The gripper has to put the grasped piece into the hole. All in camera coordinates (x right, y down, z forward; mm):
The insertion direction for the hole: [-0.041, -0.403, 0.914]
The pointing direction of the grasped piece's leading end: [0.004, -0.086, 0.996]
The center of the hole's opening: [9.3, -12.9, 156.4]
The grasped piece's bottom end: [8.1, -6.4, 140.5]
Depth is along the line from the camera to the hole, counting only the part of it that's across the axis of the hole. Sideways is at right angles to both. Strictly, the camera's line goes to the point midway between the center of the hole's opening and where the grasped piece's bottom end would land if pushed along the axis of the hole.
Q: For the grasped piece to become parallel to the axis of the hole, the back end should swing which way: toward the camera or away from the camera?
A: Away

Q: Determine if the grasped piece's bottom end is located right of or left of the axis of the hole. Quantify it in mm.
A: Left, 1.7 mm

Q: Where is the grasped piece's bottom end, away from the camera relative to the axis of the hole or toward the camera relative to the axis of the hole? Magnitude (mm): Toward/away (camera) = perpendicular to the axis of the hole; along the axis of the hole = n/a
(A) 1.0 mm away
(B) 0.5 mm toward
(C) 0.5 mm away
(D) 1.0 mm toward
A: D
